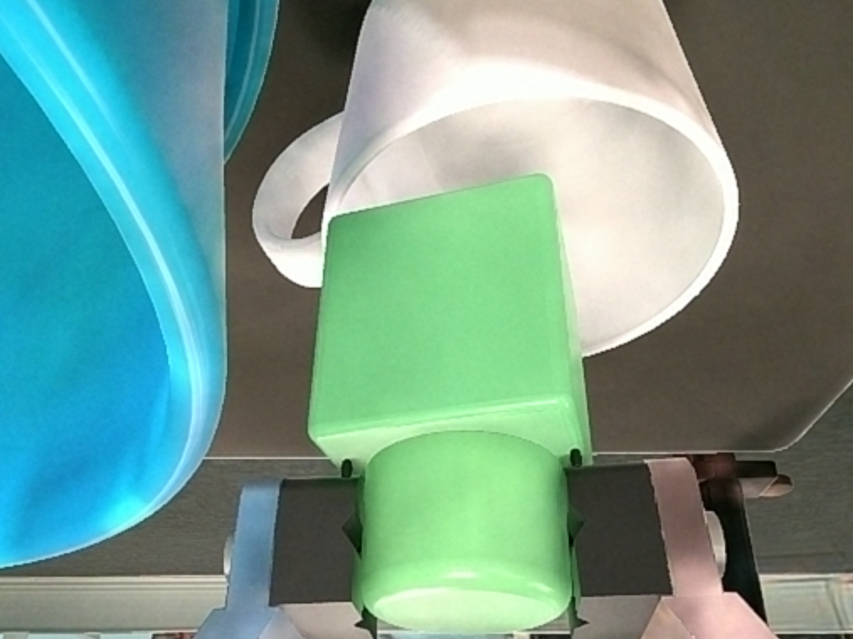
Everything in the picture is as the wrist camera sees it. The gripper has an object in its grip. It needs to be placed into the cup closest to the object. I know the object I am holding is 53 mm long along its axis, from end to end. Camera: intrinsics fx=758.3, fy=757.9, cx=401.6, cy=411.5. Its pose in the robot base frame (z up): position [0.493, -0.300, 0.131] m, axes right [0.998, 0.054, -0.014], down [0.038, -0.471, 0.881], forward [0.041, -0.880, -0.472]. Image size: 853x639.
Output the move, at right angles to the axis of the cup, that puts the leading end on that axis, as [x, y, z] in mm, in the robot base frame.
[9.7, -1.4, 0.0]
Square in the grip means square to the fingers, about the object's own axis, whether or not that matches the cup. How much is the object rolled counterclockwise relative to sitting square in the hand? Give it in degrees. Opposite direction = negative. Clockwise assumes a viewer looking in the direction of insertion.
10.0
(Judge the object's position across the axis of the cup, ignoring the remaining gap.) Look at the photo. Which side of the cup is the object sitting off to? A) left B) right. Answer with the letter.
A
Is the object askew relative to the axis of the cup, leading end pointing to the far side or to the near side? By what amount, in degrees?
0.9° to the far side
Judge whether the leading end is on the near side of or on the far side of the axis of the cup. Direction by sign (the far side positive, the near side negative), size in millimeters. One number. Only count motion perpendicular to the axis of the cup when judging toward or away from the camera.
-3
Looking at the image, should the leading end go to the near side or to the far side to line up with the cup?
Far side
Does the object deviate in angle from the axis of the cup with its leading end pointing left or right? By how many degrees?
0.6° right
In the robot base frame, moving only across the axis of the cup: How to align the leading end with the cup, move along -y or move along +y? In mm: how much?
1 mm -y
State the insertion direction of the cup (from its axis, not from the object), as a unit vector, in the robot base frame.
[0.00, 0.00, -1.00]
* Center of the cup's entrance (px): (520, 256)
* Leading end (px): (460, 264)
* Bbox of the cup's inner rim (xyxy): [334, 97, 725, 358]
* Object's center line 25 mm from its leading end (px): (462, 407)
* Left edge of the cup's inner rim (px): (333, 271)
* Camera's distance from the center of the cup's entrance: 12.2 cm
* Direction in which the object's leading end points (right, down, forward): [0.03, -0.87, 0.49]
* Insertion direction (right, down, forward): [0.01, -0.88, 0.47]
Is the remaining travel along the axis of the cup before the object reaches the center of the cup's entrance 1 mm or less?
No
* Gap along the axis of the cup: 3 mm
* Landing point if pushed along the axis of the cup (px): (459, 248)
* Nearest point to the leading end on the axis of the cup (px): (521, 272)
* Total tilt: 1.1°
